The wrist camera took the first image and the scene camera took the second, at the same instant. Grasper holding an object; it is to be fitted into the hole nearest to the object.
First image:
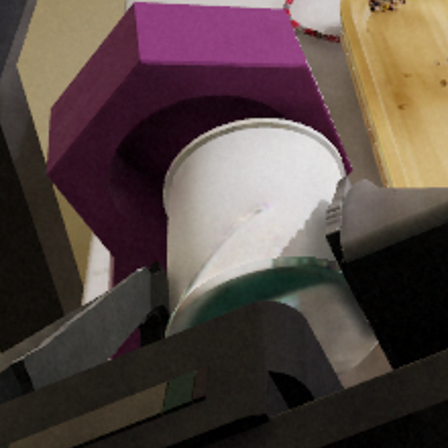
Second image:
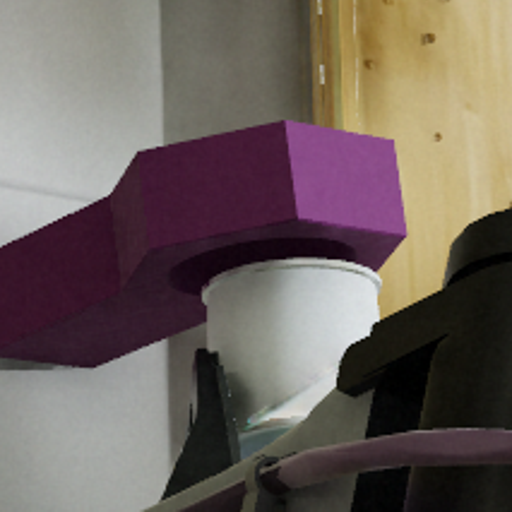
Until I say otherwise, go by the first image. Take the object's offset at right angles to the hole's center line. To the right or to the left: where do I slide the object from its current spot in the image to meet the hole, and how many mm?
To the left, 11.2 mm
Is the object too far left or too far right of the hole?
right
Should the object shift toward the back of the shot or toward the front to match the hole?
Toward the front
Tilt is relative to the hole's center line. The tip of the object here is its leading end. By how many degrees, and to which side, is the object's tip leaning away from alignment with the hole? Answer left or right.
4 degrees, right
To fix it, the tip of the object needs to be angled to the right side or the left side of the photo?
It needs to be angled to the left side.
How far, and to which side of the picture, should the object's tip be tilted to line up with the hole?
4° to the left
